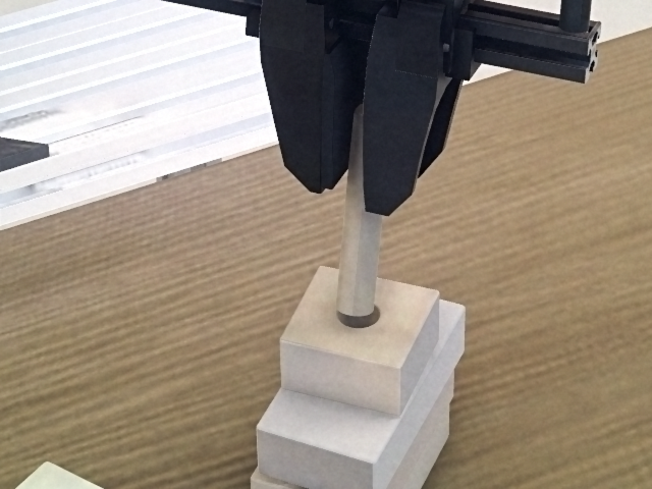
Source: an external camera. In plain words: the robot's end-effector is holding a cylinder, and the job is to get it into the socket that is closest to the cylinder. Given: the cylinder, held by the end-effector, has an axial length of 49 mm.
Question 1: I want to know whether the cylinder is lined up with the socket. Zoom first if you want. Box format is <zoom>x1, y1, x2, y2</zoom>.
<zoom>250, 170, 450, 370</zoom>
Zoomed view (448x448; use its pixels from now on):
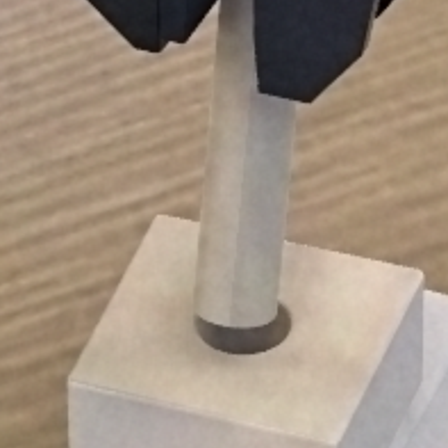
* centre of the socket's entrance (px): (243, 322)
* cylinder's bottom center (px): (234, 309)
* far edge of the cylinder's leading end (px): (233, 291)
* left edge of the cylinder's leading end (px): (192, 306)
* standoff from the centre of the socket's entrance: 3 mm
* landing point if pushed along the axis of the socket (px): (235, 330)

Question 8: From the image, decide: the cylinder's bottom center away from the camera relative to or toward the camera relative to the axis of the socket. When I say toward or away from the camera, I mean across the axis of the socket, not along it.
toward

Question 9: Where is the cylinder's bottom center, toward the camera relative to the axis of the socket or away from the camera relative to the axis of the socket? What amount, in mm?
toward, 1 mm

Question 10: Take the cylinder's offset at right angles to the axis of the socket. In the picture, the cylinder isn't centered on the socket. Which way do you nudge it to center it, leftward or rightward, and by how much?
Rightward, 1 mm

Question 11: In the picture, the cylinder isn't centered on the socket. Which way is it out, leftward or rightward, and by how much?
Leftward, 1 mm

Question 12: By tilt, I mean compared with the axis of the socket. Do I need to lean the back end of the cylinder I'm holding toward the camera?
Yes.

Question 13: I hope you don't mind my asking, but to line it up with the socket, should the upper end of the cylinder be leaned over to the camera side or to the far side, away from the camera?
Camera side
